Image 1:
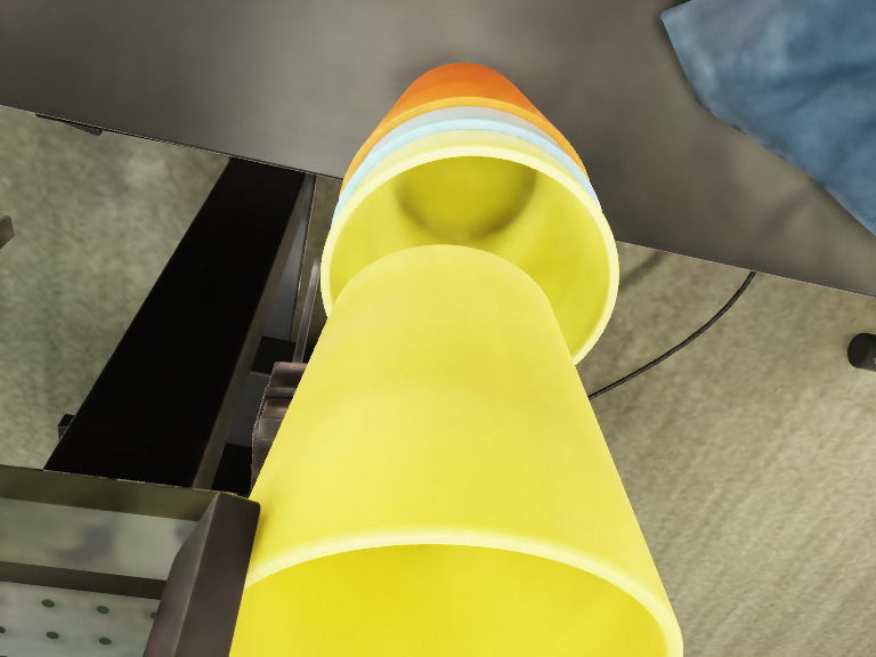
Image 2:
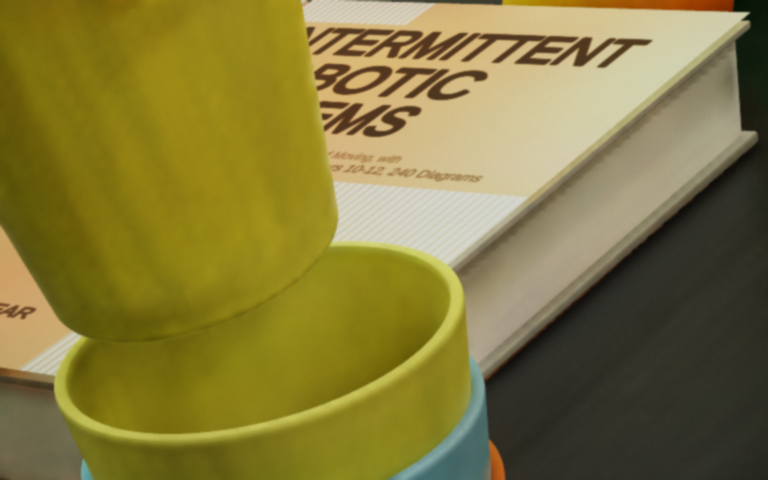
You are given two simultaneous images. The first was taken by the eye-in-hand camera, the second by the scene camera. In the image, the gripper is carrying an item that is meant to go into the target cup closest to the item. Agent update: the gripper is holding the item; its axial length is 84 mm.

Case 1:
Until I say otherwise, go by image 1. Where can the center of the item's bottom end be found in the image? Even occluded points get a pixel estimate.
[442, 334]

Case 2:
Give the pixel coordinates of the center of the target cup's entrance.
[469, 290]

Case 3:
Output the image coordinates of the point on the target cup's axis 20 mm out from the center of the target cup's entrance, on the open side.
[471, 332]

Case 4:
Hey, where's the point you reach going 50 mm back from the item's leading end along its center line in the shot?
[439, 501]

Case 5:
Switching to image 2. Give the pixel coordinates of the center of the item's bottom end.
[197, 261]

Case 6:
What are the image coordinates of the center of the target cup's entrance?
[257, 333]

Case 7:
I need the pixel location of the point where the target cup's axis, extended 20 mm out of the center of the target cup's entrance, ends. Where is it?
[231, 237]

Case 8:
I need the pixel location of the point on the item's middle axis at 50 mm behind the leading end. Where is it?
[108, 26]

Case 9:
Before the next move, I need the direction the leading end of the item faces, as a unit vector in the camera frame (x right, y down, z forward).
[0.28, 0.83, 0.47]

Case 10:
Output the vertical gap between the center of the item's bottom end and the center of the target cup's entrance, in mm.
16.3 mm

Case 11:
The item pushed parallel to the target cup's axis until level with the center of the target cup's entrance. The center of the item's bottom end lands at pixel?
[218, 338]

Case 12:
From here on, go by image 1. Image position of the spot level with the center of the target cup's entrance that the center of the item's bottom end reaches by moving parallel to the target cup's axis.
[442, 299]

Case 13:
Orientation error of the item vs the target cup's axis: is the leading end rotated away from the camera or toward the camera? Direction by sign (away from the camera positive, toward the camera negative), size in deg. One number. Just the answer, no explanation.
-7

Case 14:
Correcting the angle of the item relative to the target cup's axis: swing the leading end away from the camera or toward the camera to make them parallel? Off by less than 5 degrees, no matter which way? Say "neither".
away

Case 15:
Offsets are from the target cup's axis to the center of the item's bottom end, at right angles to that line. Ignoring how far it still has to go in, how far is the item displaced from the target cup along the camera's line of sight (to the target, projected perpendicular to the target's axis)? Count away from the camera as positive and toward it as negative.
+2.7 mm

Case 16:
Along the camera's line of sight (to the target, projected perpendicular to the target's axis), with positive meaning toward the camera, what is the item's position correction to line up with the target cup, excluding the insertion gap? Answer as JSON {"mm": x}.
{"mm": 2.7}

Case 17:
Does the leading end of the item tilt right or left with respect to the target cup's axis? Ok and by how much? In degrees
right, 1 degree

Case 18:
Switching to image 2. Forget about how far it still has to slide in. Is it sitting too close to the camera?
No

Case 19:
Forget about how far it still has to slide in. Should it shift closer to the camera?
Yes

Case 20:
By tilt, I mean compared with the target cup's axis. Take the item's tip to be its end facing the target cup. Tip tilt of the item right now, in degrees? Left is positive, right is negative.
-5°

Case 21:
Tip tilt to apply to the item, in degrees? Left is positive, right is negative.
+5°
